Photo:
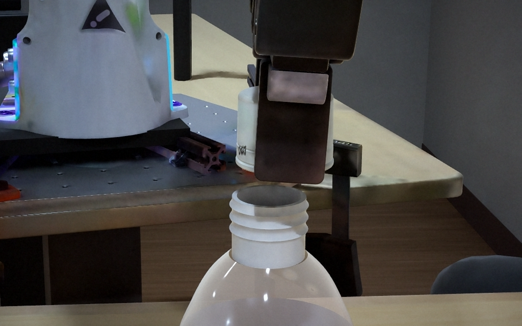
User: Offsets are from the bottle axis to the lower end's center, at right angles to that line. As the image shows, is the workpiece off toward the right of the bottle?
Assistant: Yes
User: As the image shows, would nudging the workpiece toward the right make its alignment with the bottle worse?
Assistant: Yes
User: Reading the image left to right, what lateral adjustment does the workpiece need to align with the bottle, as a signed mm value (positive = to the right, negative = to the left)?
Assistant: -4.9 mm
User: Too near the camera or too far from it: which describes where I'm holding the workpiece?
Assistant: Too near the camera.
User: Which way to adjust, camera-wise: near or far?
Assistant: Far.
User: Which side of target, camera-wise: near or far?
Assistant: Near.
